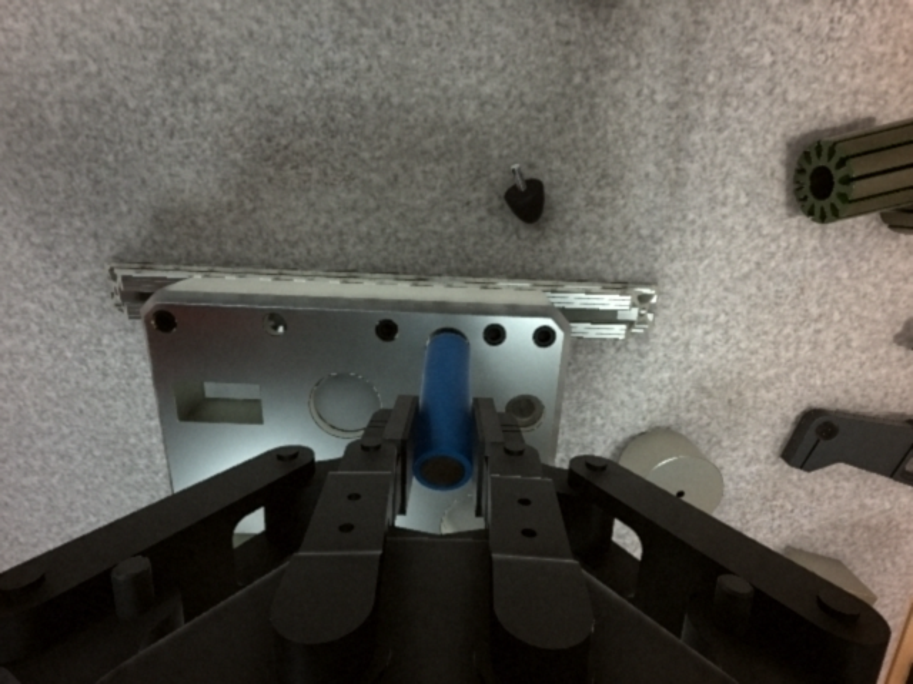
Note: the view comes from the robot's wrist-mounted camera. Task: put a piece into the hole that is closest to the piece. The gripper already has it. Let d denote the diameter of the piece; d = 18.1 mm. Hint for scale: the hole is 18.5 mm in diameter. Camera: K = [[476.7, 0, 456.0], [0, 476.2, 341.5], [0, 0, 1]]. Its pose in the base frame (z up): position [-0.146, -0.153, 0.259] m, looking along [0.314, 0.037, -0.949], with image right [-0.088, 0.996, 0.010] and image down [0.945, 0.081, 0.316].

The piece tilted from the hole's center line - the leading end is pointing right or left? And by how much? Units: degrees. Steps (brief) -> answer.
Leading end at (448, 350)
50 mm back along its center line: (443, 438)
If it were straight, that would be at (447, 405)
The difference has a component of 2.3 px left
At about 3.19 px/mm, that's 2.3 / 3.19 = 0.7 mm
Its rear end leans asin(0.7 / 50) = 1° that way, so its leading end points right
Answer: Right, 1°
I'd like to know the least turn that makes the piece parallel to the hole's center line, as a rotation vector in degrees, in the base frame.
[0, -15, 0]
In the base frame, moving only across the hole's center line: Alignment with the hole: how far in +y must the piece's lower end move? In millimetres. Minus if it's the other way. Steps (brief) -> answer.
Move right ≈ -0.3 mm, along [-0.06, 1.00, 0.00]
Move away from the camera ≈ 2.0 mm, along [1.00, 0.06, 0.00]
y: -0.3 × 1.0 + 2.0 × 0.06 = -0.2 mm
Answer: -0.2
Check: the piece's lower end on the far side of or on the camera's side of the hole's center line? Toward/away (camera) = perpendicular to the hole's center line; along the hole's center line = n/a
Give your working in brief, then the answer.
Leading end at (448, 350), hole at (447, 348)
Gap along the axis ≈ 8.5 mm
Pushed straight in, it lands at (448, 344)
Its miss has a component of 4.4 px towards the camera
Scale that way ≈ 2.22 px/mm
Offset = 4.4 / 2.22 = 2.0 mm
Answer: Camera's side
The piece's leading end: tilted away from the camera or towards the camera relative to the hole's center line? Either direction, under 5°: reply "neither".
Towards
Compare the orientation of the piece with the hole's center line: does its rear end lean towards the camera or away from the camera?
Away
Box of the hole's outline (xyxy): [425, 327, 469, 368]
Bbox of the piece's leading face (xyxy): [425, 332, 470, 368]
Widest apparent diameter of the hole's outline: 44 px
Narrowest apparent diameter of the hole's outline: 41 px
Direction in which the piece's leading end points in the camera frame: [0.01, -0.55, 0.84]
